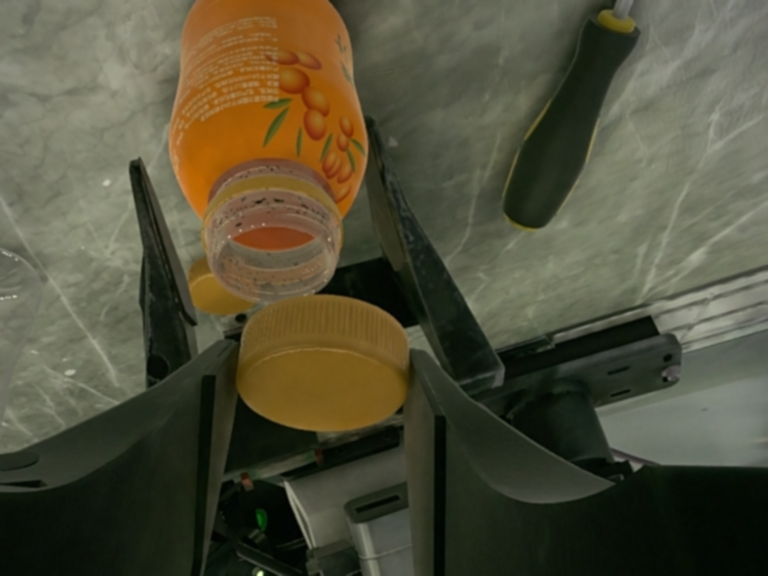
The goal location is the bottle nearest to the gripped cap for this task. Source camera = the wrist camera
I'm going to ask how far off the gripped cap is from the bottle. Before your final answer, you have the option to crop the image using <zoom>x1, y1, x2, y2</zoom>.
<zoom>170, 170, 550, 550</zoom>
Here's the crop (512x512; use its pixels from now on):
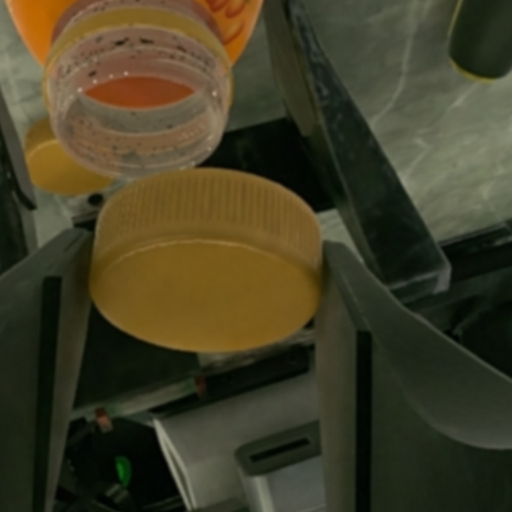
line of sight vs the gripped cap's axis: 55°
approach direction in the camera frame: [-0.14, -0.77, 0.62]
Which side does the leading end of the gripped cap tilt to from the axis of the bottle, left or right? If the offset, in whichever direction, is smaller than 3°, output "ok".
right
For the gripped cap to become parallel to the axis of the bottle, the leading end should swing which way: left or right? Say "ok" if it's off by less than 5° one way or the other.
left
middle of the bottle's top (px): (141, 130)
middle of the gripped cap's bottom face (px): (210, 238)
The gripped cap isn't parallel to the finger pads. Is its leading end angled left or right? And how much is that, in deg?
0°
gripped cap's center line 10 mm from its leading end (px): (206, 286)
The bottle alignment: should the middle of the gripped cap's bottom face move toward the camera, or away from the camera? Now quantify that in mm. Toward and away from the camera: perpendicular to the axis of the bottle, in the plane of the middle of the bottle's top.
5 mm away
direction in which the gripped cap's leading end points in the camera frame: [0.00, -0.76, 0.65]
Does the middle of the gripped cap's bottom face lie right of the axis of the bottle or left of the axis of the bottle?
right
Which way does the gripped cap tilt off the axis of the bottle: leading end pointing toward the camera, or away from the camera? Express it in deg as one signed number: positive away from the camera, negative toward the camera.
1
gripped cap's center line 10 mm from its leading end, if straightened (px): (214, 287)
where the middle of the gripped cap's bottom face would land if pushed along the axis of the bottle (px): (198, 111)
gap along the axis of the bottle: 31 mm
